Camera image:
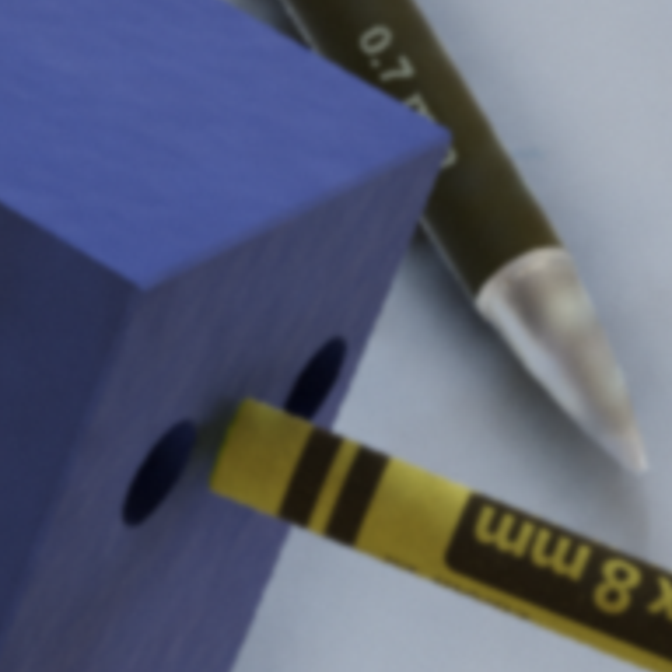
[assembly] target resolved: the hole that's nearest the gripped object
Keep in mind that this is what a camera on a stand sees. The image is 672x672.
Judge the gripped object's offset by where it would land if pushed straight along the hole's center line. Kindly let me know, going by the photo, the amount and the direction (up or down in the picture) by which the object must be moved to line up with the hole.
Down, 4.9 mm
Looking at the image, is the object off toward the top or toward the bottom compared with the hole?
It's off toward the top of the image.
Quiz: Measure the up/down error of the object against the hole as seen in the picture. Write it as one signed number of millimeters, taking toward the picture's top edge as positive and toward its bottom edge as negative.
+4.9 mm
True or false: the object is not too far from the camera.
False
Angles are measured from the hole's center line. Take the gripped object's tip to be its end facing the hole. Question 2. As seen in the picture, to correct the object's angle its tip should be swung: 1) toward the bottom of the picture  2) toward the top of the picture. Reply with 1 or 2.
2
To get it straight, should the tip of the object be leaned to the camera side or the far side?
Lean it 13.9° to the far side.
